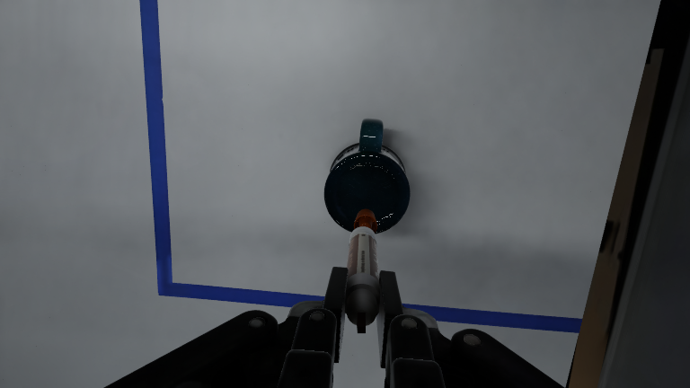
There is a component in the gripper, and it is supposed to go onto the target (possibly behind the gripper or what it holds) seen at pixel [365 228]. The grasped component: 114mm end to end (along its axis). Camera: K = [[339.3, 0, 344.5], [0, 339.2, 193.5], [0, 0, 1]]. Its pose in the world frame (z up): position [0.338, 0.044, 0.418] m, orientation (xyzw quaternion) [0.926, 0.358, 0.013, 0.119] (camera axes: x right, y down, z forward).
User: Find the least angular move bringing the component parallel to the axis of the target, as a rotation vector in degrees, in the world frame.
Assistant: [3, 3, 0]

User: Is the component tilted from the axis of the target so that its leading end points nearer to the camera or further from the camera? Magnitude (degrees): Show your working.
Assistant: If it were straight, the component would be seen about 21° from end-on
It's seen about 17° from end-on
Its rear end leans 21 - 17 = 4° nearer to the camera, so its leading end points further from the camera
Final answer: 4 degrees further

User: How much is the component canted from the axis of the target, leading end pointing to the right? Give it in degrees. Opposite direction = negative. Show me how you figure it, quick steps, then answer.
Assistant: Leading end at (363, 239)
50 mm back along its center line: (362, 265)
If it were straight, that would be at (362, 271)
The difference has a component of 0.4 px to the right
At about 1.85 px/mm, that's 0.4 / 1.85 = 0.2 mm
Its rear end leans asin(0.2 / 50) = 0° that way
Final answer: 0

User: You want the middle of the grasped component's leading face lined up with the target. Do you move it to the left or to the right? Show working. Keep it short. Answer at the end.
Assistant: Leading end at (363, 239), target at (365, 228)
Gap along the axis ≈ 23.3 mm
Pushed straight on, it lands at (363, 227)
Its miss has a component of 2.2 px to the left
Scale that way ≈ 1.33 px/mm
Offset = 2.2 / 1.33 = 1.7 mm
Final answer: right

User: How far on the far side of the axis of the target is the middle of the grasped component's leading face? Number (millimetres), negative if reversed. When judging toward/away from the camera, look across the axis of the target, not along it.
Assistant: -0.4

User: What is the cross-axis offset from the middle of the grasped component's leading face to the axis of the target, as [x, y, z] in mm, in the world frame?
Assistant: [1.5, 0.8, 0.0]

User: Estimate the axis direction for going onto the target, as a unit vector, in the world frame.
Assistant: [0.00, 0.00, -1.00]
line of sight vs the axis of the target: 19 degrees
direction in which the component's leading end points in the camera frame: [0.06, -0.16, 0.99]
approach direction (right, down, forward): [0.06, -0.23, 0.97]
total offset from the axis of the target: 1.7 mm
